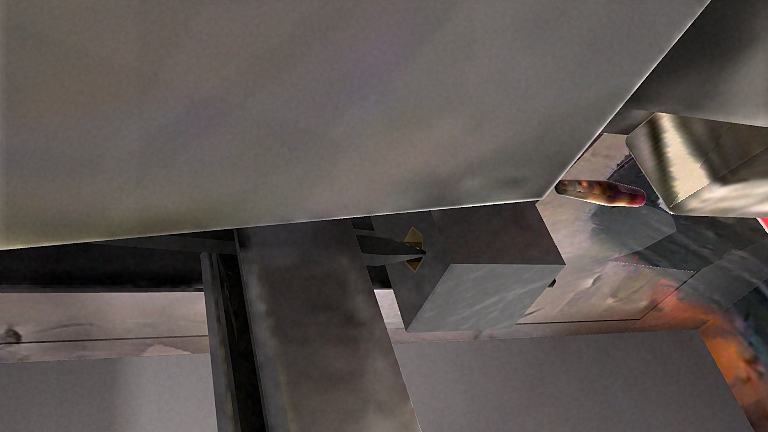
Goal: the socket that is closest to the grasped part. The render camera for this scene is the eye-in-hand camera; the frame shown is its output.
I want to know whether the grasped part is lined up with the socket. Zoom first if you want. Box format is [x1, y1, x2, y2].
[280, 170, 470, 360]
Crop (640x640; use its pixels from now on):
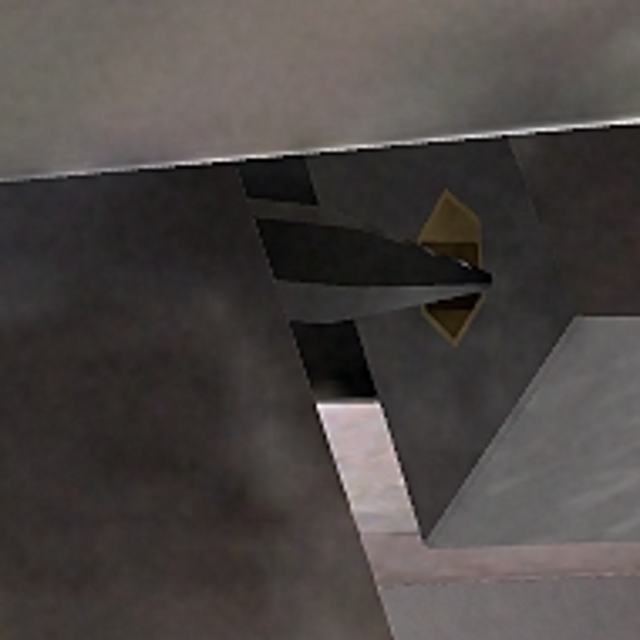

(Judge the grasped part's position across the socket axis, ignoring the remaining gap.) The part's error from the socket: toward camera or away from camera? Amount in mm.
Toward camera, 9.1 mm.

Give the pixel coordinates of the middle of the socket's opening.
(450, 267)

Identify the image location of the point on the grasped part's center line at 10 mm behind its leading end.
(376, 269)

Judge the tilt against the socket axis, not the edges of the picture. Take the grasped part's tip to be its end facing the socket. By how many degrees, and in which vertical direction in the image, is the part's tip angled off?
4° down

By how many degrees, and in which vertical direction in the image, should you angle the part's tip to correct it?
4° up

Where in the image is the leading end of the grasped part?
(490, 280)

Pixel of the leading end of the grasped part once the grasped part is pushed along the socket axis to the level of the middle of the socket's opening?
(509, 281)

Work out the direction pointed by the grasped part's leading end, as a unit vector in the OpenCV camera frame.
[0.80, 0.11, 0.59]

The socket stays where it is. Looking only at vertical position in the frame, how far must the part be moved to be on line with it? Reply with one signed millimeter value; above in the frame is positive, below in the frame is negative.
+0.9 mm

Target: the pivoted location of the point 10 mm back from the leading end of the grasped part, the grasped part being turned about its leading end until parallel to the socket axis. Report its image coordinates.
(359, 278)

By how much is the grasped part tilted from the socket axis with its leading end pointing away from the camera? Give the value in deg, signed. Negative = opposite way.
12

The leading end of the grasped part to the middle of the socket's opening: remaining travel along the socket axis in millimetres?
1.5 mm
